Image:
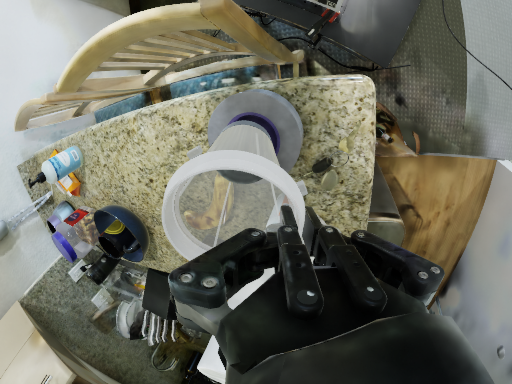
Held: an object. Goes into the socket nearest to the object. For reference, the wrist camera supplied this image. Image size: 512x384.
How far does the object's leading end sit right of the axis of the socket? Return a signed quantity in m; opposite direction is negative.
0.002

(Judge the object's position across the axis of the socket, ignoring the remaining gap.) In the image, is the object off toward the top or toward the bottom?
Top

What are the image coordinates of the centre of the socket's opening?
(251, 140)

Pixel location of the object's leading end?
(244, 146)

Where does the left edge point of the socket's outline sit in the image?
(227, 138)

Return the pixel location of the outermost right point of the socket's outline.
(277, 143)

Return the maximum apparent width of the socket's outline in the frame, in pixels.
52 px

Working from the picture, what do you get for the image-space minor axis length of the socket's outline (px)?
47 px

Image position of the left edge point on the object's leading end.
(217, 147)

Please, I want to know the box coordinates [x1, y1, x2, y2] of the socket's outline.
[227, 115, 277, 164]

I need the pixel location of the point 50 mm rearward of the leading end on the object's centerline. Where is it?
(241, 163)

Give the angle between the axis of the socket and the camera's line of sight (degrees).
25.4°

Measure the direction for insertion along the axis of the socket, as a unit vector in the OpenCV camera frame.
[0.28, -0.50, 0.82]

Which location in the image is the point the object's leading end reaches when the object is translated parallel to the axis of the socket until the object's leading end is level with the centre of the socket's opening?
(252, 138)

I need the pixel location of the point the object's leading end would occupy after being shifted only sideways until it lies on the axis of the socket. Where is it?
(243, 149)
